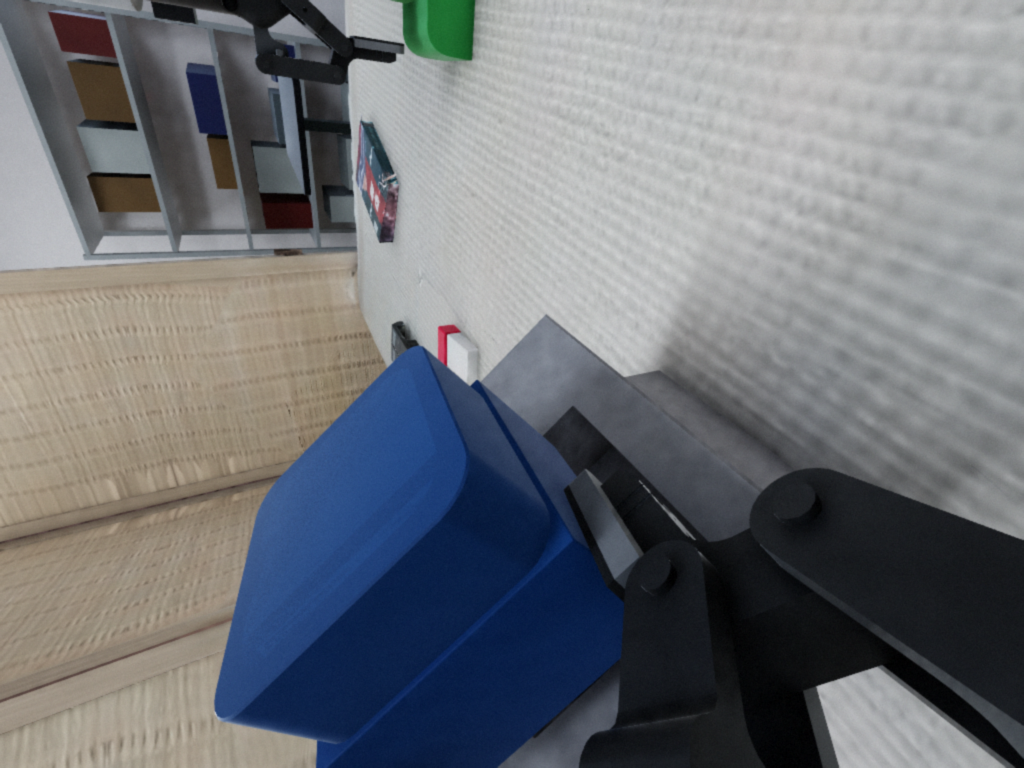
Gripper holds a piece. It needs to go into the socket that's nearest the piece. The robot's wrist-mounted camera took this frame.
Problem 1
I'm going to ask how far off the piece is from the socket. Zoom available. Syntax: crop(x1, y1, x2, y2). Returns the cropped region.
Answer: crop(300, 178, 890, 768)
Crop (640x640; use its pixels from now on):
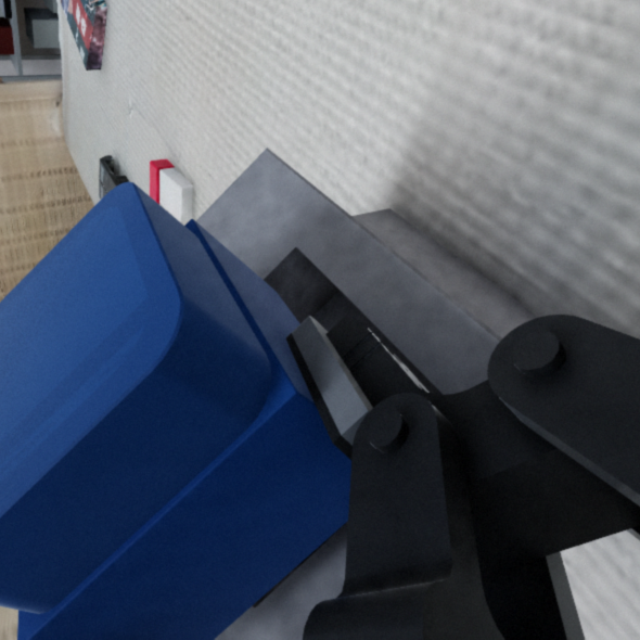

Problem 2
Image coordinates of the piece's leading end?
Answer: (235, 445)

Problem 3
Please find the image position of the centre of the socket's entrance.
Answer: (278, 399)

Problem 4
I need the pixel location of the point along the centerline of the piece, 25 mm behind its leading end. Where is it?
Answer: (165, 407)

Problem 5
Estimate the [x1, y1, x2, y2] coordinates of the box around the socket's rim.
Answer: [153, 246, 463, 609]

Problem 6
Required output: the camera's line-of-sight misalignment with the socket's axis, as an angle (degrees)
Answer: 30.7

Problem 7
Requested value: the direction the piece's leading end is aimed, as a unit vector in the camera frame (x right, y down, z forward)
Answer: [0.63, 0.57, 0.53]

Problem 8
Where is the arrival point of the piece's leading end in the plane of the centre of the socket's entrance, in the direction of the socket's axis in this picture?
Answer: (251, 449)

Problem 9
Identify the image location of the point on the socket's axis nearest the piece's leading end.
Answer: (263, 393)

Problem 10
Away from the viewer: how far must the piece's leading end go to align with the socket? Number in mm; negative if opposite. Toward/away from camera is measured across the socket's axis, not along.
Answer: -4

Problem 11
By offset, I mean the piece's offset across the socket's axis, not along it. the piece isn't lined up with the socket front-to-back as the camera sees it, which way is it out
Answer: back, away from the camera

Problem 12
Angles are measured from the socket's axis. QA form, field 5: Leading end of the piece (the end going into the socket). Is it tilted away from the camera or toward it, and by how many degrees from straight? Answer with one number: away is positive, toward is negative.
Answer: -10.2°

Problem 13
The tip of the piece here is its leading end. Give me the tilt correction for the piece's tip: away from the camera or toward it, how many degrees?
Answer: Away from the camera, 10.2°

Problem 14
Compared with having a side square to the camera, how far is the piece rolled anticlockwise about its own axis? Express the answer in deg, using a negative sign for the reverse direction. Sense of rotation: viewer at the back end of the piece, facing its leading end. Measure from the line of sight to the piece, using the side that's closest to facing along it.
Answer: -30.9

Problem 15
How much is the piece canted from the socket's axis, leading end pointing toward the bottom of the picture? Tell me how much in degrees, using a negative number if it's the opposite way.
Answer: 7.6

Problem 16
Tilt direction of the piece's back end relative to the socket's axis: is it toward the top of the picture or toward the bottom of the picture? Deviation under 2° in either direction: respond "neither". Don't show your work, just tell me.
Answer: up

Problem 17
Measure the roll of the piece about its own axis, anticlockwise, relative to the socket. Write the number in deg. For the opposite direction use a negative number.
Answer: -1.2

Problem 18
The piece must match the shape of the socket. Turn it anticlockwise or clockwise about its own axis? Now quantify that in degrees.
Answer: 1.2° anticlockwise
